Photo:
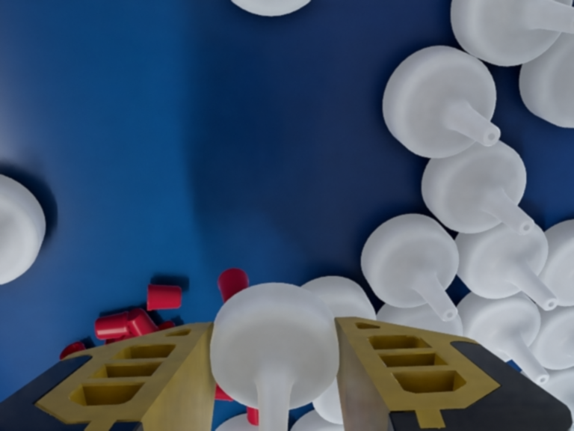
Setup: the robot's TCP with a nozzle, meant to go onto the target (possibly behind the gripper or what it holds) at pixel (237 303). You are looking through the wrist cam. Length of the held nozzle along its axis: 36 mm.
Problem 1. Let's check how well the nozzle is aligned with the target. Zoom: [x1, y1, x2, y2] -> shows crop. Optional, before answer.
[140, 211, 360, 431]
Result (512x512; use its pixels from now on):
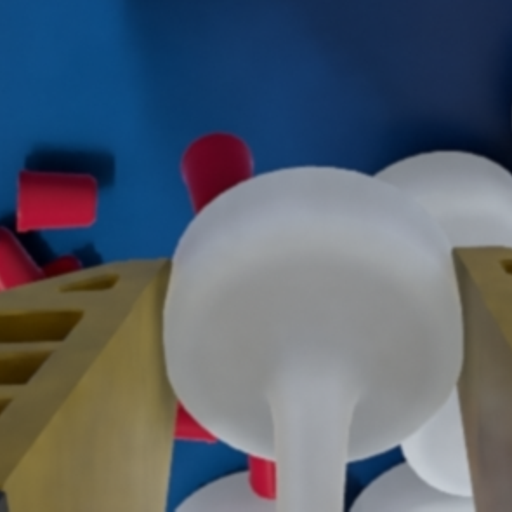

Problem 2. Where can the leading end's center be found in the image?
(314, 288)

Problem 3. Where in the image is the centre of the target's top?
(227, 214)

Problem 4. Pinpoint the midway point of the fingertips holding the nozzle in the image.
(314, 299)

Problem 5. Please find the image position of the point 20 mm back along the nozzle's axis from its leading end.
(311, 417)

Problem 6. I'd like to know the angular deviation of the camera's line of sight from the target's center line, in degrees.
36

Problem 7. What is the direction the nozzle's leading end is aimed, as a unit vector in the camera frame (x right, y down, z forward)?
[0.00, -0.44, 0.90]

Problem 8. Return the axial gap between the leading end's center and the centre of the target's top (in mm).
6.1

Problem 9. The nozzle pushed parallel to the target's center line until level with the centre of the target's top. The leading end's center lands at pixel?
(304, 254)

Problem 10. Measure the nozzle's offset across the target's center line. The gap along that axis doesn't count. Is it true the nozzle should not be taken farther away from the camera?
Yes

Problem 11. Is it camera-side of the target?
No.

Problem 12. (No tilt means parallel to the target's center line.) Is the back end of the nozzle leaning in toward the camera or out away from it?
toward

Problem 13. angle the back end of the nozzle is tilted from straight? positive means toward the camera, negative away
+3°

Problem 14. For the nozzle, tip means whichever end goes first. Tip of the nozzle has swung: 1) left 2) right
2

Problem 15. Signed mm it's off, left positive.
-7.3 mm

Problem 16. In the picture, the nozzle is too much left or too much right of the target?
Too much right
